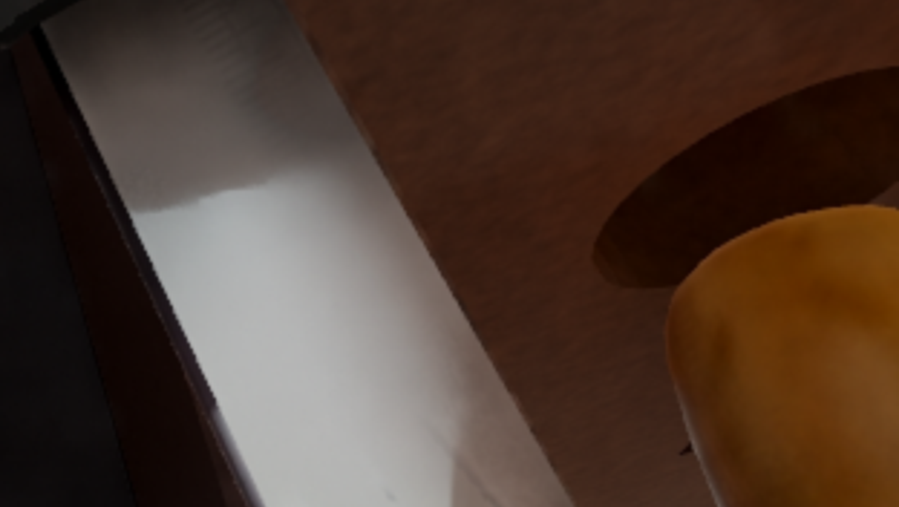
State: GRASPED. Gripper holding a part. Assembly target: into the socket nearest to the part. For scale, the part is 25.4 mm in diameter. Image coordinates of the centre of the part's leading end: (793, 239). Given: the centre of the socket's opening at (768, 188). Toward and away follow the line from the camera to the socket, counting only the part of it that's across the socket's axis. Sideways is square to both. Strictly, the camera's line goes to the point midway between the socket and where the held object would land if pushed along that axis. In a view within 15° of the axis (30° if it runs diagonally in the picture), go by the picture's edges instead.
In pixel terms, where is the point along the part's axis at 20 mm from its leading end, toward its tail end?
(894, 471)
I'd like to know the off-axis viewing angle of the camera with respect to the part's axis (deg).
68.3°
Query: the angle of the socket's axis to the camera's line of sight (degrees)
68.4°
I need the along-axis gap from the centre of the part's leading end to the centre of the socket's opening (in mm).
4.0 mm
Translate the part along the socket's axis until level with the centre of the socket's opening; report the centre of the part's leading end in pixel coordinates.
(766, 201)
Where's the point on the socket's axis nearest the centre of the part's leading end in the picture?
(796, 226)
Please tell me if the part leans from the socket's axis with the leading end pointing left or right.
right
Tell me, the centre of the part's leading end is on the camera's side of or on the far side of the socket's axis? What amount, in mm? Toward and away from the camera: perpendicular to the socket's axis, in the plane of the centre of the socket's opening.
far side, 2.3 mm
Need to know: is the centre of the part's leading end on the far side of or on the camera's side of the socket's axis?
far side
